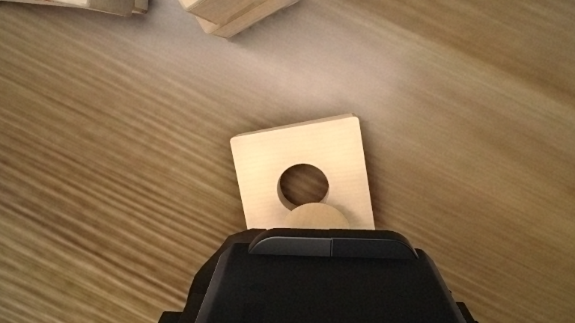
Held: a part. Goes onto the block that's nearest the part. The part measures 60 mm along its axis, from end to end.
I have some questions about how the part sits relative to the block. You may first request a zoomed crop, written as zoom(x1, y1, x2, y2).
zoom(190, 13, 500, 323)
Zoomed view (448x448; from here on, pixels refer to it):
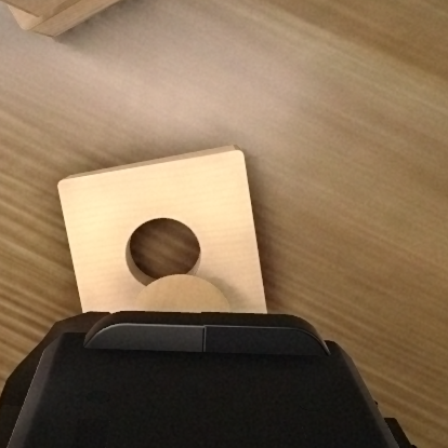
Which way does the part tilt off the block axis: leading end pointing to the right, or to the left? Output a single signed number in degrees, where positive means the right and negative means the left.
-2
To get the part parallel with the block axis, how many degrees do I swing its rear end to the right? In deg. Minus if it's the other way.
-2
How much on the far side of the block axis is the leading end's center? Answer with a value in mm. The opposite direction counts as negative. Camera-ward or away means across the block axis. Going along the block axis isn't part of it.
14
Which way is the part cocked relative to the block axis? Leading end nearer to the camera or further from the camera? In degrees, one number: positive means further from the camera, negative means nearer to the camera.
0
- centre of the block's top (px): [164, 252]
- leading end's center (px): [180, 325]
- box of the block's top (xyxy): [55, 148, 271, 350]
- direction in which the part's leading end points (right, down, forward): [0.04, -0.18, 0.98]
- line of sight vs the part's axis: 19°
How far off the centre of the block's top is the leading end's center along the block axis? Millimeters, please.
Unclear from nearly end-on: about 5 to 24 mm. A look from the side would settle it.
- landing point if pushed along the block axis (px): [182, 311]
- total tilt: 2°
